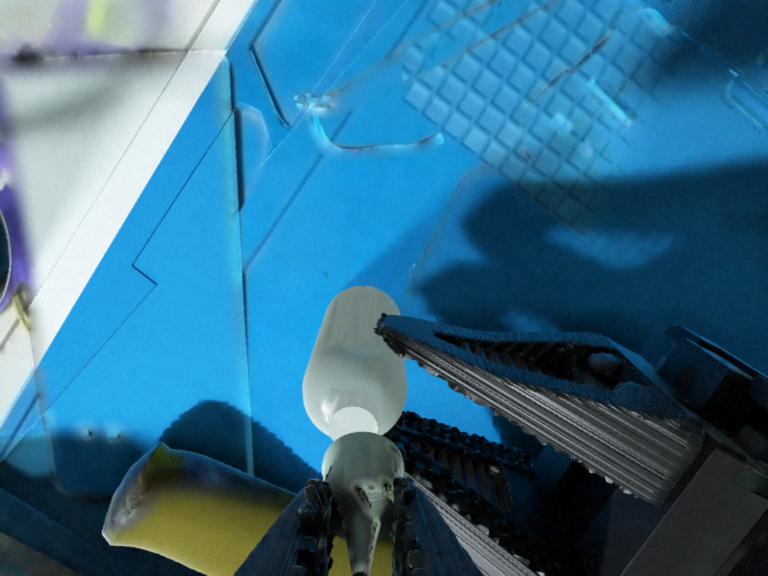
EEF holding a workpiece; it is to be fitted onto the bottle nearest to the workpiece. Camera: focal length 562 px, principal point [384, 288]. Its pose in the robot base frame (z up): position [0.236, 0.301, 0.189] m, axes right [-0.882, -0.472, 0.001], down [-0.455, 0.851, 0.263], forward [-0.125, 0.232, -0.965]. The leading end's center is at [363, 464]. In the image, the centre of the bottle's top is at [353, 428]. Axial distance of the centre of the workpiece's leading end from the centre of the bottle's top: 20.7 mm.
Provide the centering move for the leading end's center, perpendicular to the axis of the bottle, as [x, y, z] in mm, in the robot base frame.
[0.5, 5.3, 0.0]

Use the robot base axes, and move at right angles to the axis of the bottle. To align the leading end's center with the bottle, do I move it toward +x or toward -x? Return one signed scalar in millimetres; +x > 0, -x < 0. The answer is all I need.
0.5

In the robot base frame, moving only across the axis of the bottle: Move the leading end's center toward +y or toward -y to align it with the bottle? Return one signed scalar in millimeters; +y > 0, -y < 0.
5.3

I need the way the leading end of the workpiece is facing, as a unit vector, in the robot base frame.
[0.07, -0.11, -0.99]

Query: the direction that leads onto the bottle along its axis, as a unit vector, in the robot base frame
[0.00, 0.00, -1.00]

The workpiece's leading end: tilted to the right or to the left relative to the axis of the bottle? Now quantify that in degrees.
Left, 1°

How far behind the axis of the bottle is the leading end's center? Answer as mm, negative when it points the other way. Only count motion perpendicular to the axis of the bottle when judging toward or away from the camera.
-4.6

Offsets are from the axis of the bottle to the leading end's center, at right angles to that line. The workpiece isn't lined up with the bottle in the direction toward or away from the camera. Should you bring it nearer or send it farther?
Farther

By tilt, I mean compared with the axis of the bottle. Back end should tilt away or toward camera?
toward

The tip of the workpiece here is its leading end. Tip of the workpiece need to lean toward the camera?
No

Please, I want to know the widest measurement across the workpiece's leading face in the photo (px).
81 px

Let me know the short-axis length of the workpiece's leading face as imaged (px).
65 px

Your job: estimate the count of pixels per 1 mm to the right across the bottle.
4.5

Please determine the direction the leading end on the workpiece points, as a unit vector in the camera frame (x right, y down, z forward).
[-0.01, -0.39, 0.92]

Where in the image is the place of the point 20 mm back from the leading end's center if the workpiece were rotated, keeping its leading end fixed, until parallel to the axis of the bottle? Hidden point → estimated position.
[358, 540]

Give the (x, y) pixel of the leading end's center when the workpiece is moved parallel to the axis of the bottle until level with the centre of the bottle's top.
[366, 410]

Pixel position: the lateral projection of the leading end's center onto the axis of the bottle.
[347, 485]

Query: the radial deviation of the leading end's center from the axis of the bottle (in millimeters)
5.3 mm
